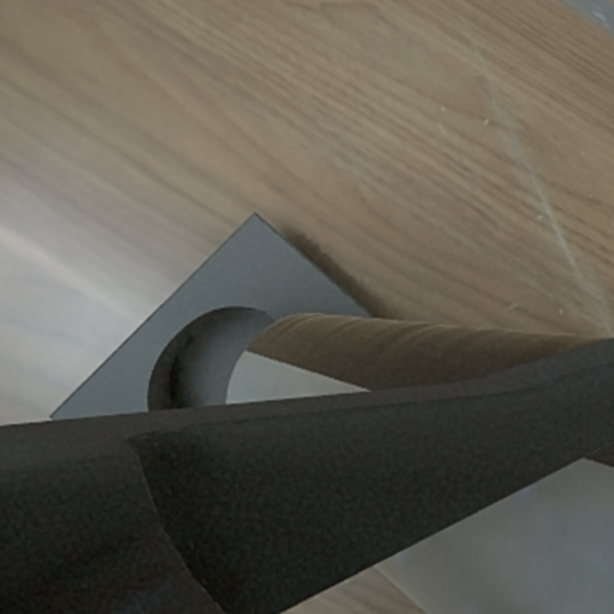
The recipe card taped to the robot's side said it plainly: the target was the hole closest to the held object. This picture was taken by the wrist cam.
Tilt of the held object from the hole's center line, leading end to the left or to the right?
left

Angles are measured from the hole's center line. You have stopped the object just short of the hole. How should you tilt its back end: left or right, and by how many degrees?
Left, 19°

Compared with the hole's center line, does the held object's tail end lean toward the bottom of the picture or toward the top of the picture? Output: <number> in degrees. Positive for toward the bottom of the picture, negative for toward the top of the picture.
3

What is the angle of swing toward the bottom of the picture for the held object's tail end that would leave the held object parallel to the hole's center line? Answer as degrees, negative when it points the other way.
-3

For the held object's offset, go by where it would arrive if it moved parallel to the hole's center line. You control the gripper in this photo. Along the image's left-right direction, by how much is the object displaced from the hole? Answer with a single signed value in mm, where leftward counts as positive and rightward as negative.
-21.6 mm

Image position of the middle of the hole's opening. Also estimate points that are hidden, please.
[230, 386]

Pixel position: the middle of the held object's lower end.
[300, 388]

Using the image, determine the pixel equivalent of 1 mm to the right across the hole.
3.4

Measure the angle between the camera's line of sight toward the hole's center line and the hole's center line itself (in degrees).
7

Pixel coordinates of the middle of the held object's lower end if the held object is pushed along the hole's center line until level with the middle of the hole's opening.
[300, 386]

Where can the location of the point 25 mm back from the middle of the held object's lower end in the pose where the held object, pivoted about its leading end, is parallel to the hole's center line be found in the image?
[302, 398]
